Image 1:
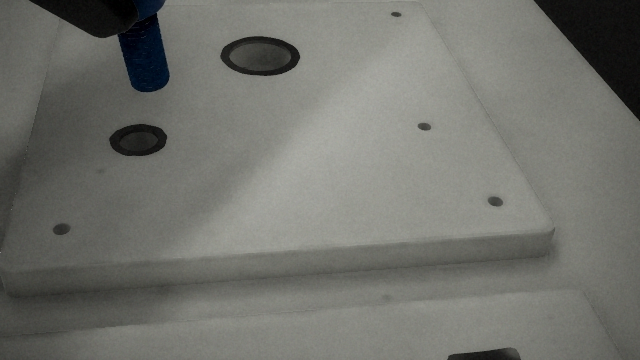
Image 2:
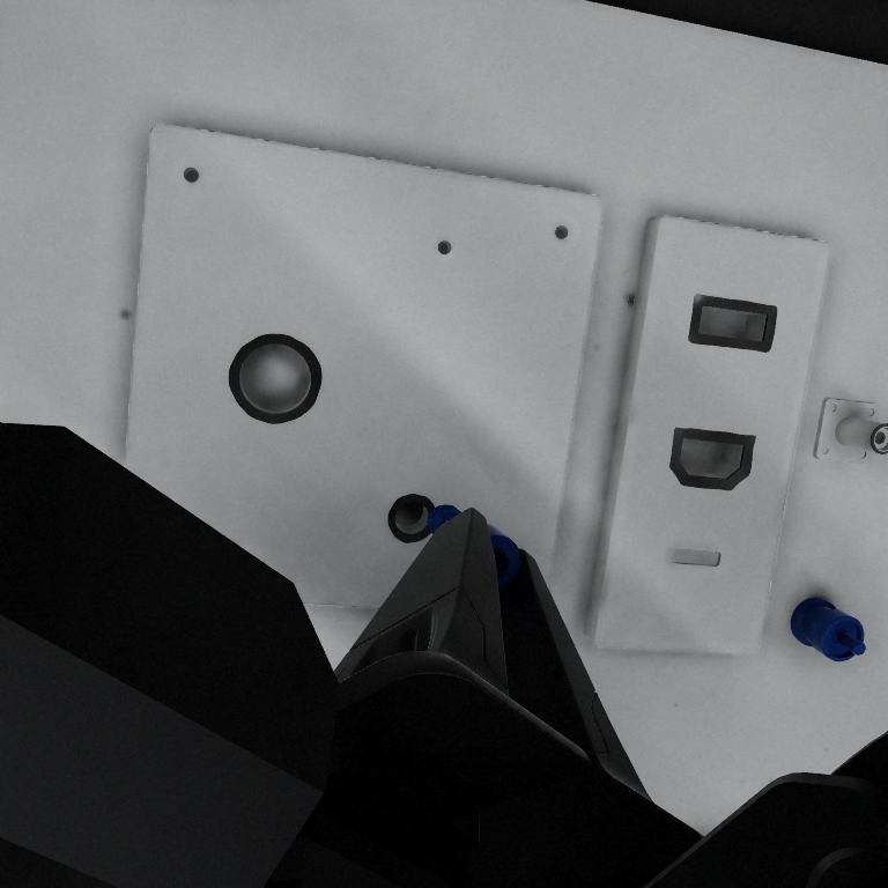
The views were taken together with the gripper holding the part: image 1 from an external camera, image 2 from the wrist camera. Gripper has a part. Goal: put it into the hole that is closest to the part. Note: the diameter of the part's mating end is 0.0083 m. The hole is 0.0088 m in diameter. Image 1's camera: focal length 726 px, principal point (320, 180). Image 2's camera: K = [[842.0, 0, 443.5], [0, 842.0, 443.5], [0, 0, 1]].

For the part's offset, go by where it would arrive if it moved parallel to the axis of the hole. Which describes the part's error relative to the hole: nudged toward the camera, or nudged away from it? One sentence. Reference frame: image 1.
It's nudged toward the camera.
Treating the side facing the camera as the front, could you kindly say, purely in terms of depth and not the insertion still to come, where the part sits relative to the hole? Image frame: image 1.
In front of it
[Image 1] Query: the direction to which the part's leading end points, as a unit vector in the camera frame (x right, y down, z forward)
[-0.01, 0.63, 0.78]
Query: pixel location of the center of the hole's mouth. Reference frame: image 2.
(412, 518)
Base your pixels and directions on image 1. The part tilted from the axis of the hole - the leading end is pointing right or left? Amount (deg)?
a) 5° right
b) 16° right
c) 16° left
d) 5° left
a
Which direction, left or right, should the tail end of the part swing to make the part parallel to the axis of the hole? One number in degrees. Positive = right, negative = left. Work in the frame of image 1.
+5
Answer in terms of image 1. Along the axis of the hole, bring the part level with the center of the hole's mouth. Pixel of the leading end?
(157, 149)
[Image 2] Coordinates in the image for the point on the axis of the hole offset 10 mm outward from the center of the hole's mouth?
(418, 527)
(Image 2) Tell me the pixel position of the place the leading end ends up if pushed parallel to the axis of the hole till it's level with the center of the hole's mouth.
(430, 503)
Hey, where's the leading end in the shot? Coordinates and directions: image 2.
(443, 520)
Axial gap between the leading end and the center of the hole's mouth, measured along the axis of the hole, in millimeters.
18.2 mm
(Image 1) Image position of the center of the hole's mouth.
(138, 139)
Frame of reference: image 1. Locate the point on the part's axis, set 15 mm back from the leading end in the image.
(137, 24)
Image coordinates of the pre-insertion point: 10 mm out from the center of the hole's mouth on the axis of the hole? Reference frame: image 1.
(134, 103)
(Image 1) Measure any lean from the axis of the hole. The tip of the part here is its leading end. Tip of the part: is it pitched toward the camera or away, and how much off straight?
Away, 12°
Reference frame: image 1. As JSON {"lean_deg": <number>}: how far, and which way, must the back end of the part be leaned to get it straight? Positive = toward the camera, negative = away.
{"lean_deg": -12}
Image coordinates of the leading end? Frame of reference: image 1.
(150, 80)
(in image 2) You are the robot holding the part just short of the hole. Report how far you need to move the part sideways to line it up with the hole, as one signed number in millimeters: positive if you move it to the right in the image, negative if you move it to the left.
-4.8 mm
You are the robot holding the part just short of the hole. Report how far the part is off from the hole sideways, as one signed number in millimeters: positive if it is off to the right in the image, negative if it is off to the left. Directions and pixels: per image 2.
+4.8 mm
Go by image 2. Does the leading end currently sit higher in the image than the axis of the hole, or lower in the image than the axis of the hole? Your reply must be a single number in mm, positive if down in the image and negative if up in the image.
-3.8
